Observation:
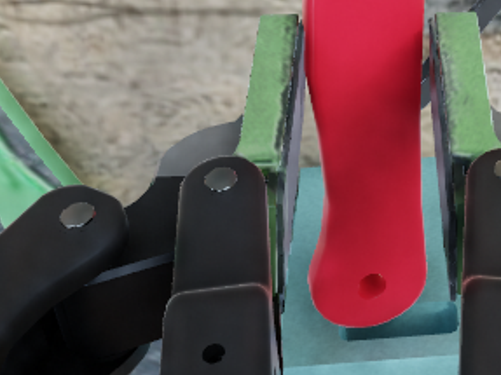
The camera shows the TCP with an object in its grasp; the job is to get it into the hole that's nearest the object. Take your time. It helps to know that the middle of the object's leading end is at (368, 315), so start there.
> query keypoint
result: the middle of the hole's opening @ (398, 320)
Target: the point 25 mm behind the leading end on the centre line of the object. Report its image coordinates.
(366, 236)
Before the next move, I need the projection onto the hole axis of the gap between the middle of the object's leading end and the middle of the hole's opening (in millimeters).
2.9
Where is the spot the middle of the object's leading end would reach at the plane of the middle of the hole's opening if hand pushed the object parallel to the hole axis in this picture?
(369, 325)
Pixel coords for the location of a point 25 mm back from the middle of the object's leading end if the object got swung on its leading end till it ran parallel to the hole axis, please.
(355, 231)
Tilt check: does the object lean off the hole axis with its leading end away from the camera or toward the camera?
away
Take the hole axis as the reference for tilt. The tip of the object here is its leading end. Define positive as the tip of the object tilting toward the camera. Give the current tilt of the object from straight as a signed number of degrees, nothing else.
-4
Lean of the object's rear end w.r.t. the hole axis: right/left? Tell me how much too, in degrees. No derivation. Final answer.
5° right
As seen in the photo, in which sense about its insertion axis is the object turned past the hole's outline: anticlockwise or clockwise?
anticlockwise
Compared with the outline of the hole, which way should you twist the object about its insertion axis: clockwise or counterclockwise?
Twist it clockwise.
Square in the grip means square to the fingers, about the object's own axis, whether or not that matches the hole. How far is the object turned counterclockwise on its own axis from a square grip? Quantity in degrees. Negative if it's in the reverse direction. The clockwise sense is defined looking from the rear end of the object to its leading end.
13
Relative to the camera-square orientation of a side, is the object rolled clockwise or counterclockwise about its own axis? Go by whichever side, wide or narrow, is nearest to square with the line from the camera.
counterclockwise
